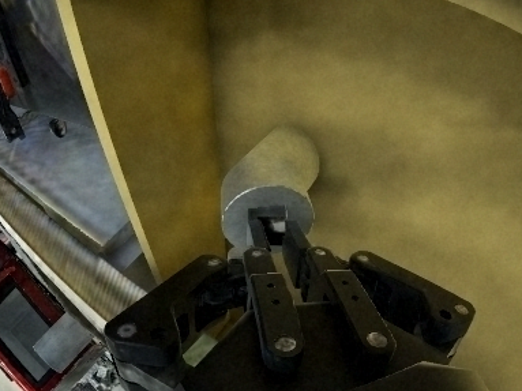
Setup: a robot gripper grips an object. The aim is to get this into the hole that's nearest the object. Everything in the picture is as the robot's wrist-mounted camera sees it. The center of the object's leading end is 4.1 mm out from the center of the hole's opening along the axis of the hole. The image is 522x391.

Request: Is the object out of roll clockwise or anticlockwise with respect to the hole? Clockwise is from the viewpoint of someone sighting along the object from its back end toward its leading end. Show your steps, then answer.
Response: Across its leading end, its midline runs from (255, 230) to (285, 231)
Matched to the hole, that would run from (255, 232) to (285, 229)
So it's rolled about 9° clockwise
Answer: Clockwise

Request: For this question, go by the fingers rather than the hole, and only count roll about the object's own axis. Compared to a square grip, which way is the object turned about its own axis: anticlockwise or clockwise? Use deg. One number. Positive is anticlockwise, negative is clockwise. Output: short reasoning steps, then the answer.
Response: Across its leading end, its midline runs from (255, 230) to (285, 231)
Square in the fingers, that would run from (255, 230) to (285, 230)
So it's rolled about 1° clockwise
Answer: -1

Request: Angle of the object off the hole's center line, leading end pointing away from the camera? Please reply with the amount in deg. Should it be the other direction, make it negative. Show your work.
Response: If it were straight, the object would be seen about 45° from end-on
It's seen about 40° from end-on
Its back end leans 45 - 40 = 5° nearer to the camera, so its leading end points further from the camera
Answer: 5

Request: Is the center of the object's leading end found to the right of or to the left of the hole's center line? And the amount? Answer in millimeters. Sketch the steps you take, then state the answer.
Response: Leading end at (270, 230), hole at (268, 223)
Gap along the axis ≈ 4.1 mm
Pushed straight in, it lands at (270, 225)
Its miss has a component of 1.0 px to the right
Scale that way ≈ 1.71 px/mm
Offset = 1.0 / 1.71 = 0.6 mm
Answer: Right, 0.6 mm

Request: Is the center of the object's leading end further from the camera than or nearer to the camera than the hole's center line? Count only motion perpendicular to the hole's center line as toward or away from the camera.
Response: Further

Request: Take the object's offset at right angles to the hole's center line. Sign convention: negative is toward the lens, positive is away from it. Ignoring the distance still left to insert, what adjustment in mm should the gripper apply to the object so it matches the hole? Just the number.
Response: -1.8
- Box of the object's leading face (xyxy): [254, 215, 288, 244]
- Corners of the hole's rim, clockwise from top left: (247, 208), (287, 204), (287, 237), (250, 241)
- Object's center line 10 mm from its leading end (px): (272, 242)
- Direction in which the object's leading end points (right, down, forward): [0.05, -0.67, 0.74]
